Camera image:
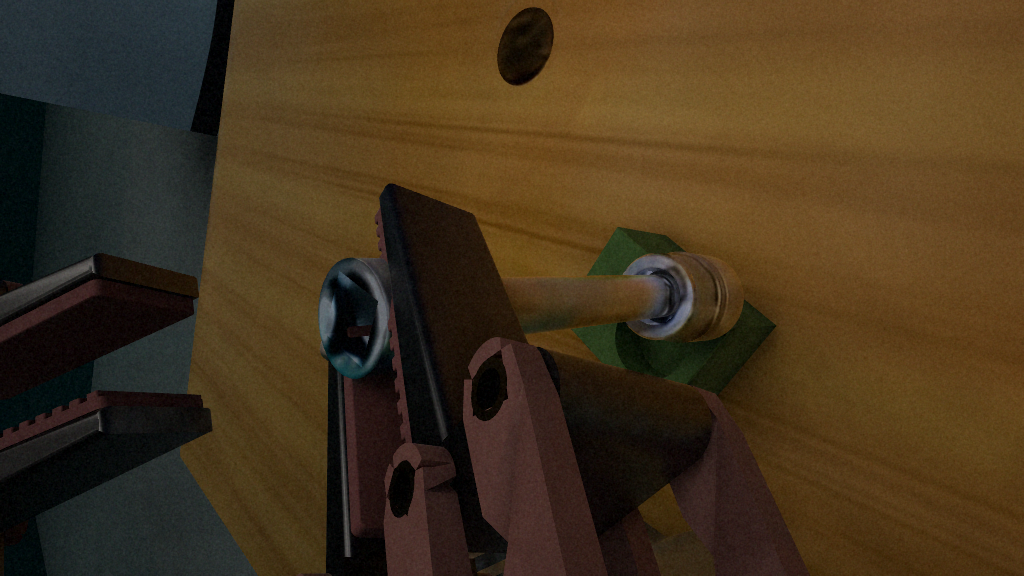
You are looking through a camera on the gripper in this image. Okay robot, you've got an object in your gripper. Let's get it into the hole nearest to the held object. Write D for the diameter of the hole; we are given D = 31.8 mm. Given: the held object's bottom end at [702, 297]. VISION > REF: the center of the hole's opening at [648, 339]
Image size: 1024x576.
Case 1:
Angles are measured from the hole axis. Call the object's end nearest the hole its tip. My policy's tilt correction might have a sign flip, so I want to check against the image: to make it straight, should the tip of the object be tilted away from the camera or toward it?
The tip should be tilted toward the camera.

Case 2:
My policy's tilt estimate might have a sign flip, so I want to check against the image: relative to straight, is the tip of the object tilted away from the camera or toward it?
The tip is tilted away from the camera.
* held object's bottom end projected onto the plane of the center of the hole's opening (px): [707, 298]

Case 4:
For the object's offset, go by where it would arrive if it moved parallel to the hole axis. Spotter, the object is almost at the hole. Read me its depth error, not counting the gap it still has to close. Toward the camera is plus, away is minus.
+24.9 mm

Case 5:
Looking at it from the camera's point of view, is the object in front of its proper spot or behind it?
front
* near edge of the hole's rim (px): [685, 339]
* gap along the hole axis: 3.8 mm
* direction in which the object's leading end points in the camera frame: [0.67, 0.03, 0.75]
